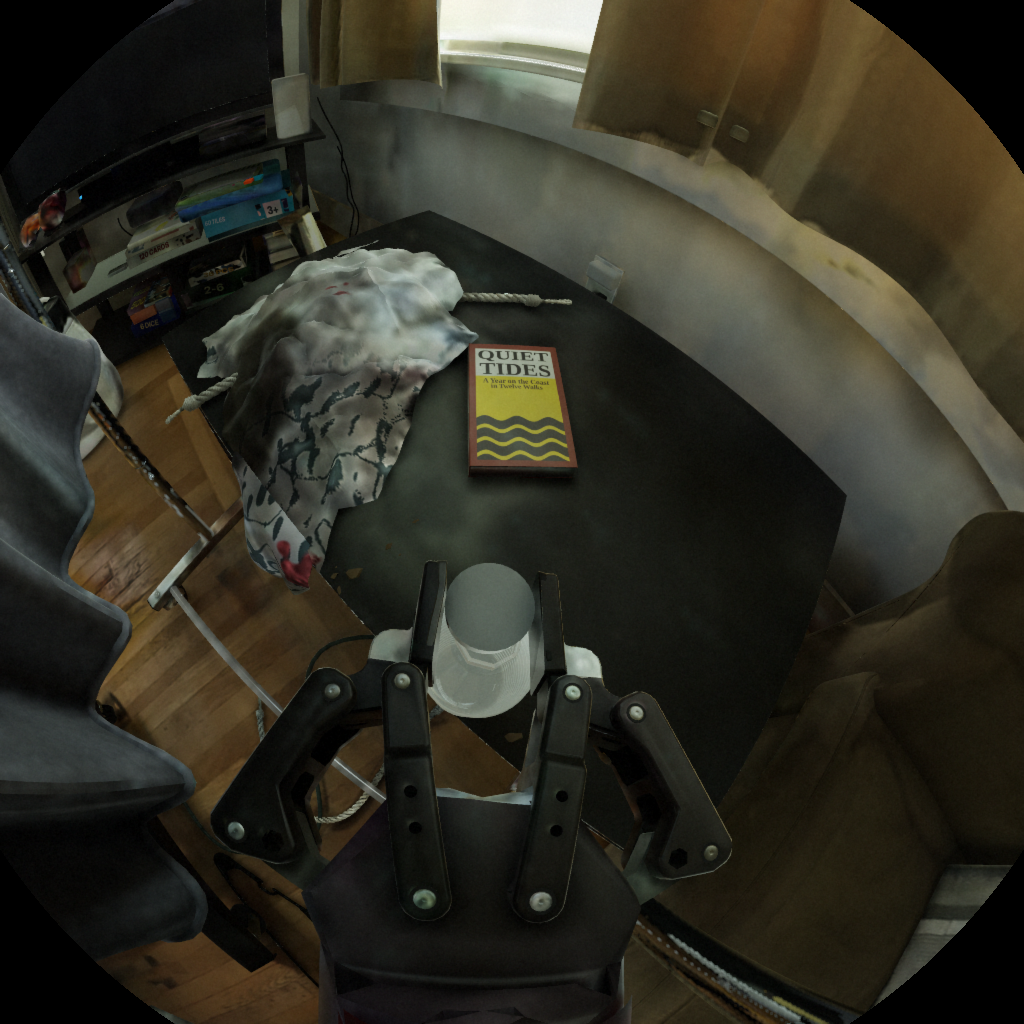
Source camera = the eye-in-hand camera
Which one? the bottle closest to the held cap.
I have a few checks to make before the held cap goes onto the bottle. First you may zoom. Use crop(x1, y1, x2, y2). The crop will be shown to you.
crop(380, 510, 570, 700)
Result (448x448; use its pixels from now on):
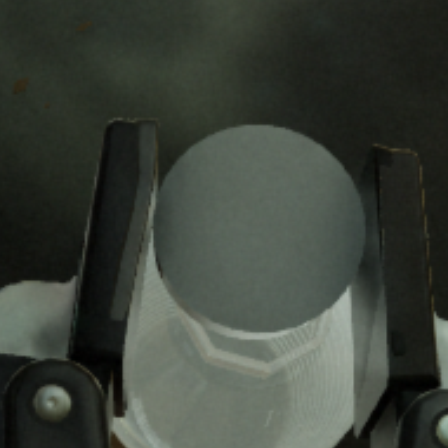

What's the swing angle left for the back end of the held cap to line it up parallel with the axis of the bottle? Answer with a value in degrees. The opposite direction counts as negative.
0

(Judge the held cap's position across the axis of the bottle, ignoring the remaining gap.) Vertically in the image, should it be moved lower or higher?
Lower

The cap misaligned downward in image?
No

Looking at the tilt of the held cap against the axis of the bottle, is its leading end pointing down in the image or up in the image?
up

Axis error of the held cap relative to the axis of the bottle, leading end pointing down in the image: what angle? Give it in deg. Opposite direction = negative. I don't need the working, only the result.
-4

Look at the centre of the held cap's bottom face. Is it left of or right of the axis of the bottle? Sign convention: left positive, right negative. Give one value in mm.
+1.4

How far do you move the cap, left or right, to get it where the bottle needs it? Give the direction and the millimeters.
1.4 mm right
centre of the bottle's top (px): (258, 292)
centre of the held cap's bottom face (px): (252, 241)
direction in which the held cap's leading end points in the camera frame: [-0.14, 0.40, 0.91]
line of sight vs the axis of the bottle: 12 deg

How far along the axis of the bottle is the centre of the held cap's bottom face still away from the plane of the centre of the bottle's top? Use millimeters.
Unclear from nearly end-on: roughly 0 to 12 mm. A side view would settle it.
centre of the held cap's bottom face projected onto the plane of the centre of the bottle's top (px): (250, 247)
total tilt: 4 deg
